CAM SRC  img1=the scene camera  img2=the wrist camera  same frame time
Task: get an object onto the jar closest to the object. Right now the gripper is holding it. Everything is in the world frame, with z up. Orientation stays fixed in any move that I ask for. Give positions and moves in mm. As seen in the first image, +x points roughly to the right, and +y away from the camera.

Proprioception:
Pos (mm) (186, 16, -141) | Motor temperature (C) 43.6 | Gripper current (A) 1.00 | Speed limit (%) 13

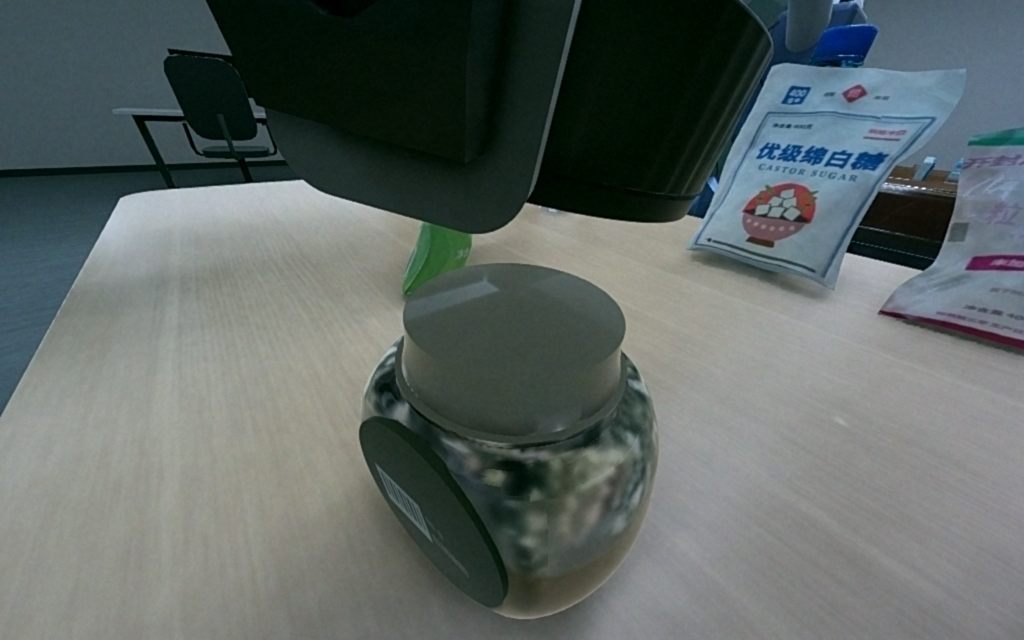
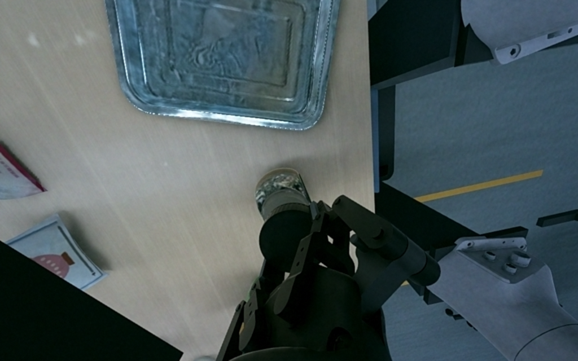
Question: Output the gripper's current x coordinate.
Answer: 186 mm

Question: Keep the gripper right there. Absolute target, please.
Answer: (186, 16, -141)
